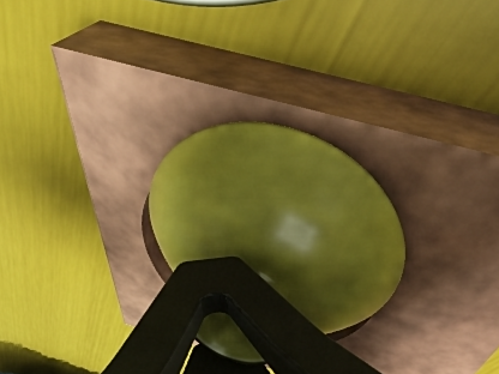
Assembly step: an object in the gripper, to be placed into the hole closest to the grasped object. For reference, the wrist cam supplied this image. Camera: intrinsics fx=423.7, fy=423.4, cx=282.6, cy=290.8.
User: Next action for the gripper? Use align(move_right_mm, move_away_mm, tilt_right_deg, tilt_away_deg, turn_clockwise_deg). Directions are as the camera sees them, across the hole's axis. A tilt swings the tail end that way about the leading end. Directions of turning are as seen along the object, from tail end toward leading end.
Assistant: align(-1.0, 12.5, 0, -1, 0)
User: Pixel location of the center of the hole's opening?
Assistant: (257, 268)
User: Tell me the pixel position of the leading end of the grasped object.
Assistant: (271, 246)
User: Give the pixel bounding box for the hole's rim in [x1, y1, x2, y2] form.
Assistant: [142, 152, 385, 346]
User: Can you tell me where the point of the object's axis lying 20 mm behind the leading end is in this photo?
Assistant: (250, 294)
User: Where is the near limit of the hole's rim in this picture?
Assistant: (302, 169)
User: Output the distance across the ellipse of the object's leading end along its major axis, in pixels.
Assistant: 265
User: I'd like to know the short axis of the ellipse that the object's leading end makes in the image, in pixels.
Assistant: 194
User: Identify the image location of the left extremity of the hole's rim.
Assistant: (142, 215)
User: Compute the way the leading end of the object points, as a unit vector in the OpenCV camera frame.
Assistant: [0.27, -0.71, 0.65]
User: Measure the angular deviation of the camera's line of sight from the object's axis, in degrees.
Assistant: 44
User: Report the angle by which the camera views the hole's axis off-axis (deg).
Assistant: 47
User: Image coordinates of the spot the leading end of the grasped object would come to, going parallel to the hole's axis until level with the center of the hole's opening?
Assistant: (272, 244)
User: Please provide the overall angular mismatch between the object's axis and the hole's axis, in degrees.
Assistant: 1
